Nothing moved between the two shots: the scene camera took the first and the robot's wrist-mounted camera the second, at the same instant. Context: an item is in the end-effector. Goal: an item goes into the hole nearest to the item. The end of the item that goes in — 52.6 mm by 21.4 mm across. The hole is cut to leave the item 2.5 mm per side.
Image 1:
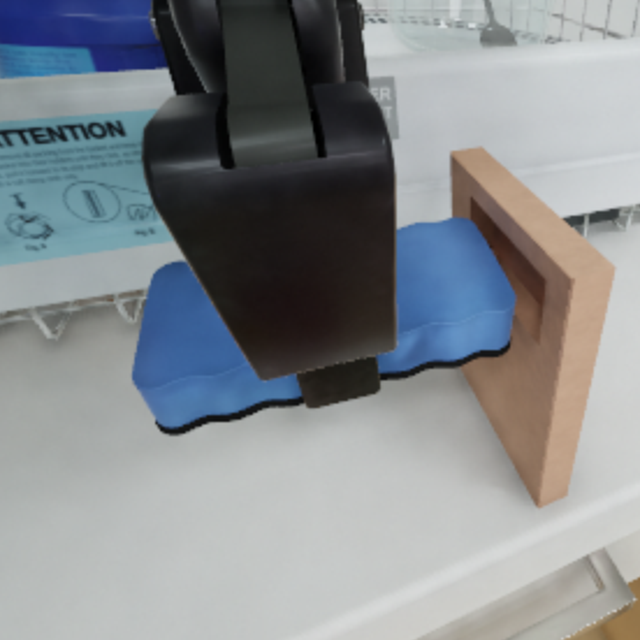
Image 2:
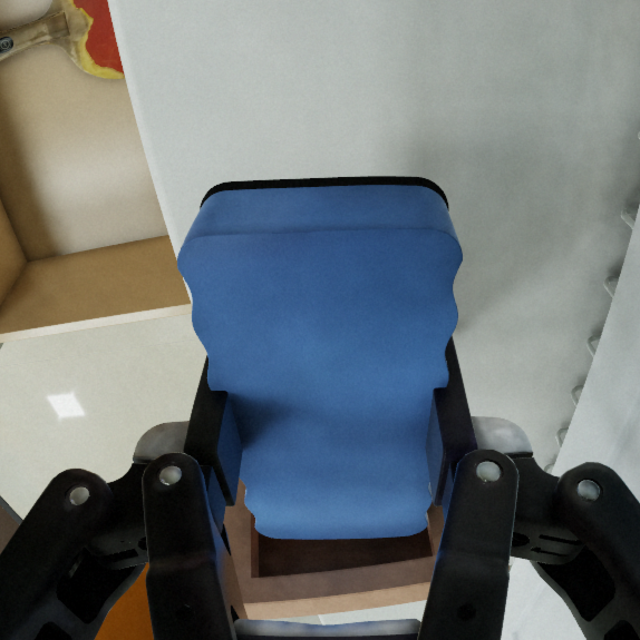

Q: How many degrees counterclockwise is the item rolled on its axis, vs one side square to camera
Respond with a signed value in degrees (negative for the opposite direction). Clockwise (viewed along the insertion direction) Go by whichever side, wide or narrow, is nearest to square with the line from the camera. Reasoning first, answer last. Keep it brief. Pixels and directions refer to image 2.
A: Across its leading end, its midline runs from [271, 511] to [415, 508]
Square to the camera, that would run from [271, 515] to [414, 504]
So it's rolled about 4° clockwise
=> -4
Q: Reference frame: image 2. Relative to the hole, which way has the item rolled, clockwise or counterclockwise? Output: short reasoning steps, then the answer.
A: Across its leading end, its midline runs from [271, 511] to [415, 508]
Matched to the hole, that would run from [271, 516] to [414, 503]
So it's rolled about 5° clockwise
=> Clockwise
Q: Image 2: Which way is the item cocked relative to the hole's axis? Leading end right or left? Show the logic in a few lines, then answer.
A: Leading end at [343, 510]
50 mm back along its center line: [334, 407]
If it were straight, that would be at [318, 409]
The difference has a component of 15.5 px right
At about 3.99 px/mm, that's 15.5 / 3.99 = 3.9 mm
Its tail end leans asin(3.9 / 50) = 4° that way, so its leading end points left
=> Left
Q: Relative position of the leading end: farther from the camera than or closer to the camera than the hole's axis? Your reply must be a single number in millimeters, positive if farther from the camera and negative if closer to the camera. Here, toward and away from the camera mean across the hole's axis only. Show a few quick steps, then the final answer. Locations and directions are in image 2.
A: Image 2: leading end at [343, 510], hole at [339, 532]
Image 1: leading end at [492, 278], hole at [501, 264]
Let g be the gap along the axis, d the offset away from image 2's camera, and s the offset to the right in image 2
s ≈ 3.0 mm
In image 2 it looks 6.6 mm out along the axis: 0.49 g + 0.87 d - 0.02 s = 6.6
In image 1 it looks 4.3 mm out along the axis: 0.93 g + 0.2 d + 0.32 s = 4.3
Solving: g = 2.2 mm, d = 6.4 mm
=> 6.4
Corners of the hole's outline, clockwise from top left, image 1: [469, 194], [546, 280], [539, 346], [469, 253]
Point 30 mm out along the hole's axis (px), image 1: [418, 284]
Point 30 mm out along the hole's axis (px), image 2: [325, 481]
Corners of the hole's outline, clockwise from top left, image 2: [250, 508], [422, 485], [437, 555], [250, 578]
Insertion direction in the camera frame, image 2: [0.09, 0.78, 0.62]
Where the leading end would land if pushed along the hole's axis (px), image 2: [343, 514]
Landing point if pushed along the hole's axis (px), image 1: [498, 276]
